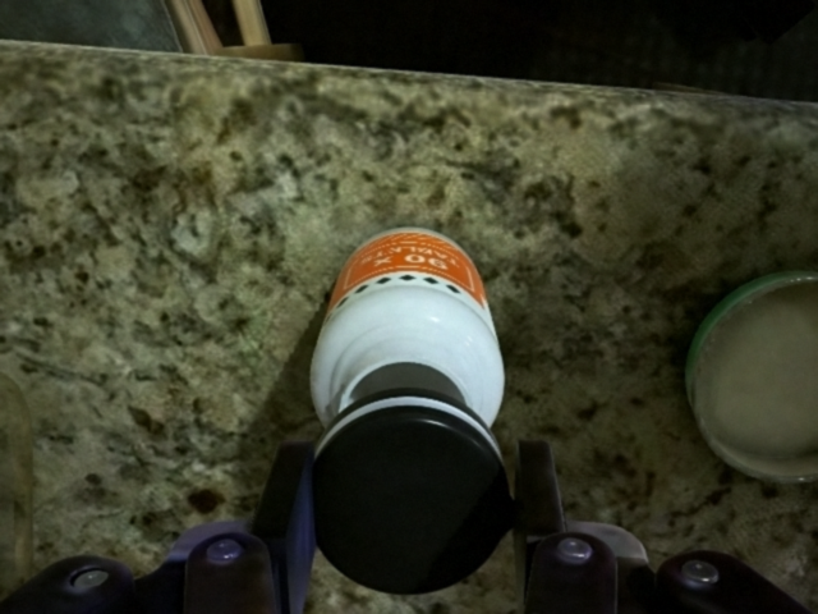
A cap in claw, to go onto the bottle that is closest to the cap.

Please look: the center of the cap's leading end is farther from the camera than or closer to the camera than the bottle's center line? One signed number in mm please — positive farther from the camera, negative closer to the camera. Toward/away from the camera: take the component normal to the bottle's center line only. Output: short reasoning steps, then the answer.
Leading end at [407, 476], bottle at [406, 420]
Gap along the axis ≈ 22.9 mm
Pushed straight on, it lands at [408, 429]
Its miss has a component of 9.1 px farther from the camera
Scale that way ≈ 3.94 px/mm
Offset = 9.1 / 3.94 = 2.3 mm
Final answer: 2.3
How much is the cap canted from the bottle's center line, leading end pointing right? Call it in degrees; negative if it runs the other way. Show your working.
Leading end at [407, 476]
10 mm back along its center line: [407, 499]
If it were straight, that would be at [406, 499]
The difference has a component of 1.0 px right
At about 5.04 px/mm, that's 1.0 / 5.04 = 0.2 mm
Its back end leans asin(0.2 / 10) = 1° that way, so its leading end points left
Final answer: -1
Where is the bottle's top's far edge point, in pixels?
[404, 482]
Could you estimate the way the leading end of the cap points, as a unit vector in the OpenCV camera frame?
[-0.01, -0.28, 0.96]
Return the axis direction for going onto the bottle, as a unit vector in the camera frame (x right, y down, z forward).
[0.01, -0.29, 0.96]
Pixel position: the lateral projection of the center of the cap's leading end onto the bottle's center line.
[404, 465]
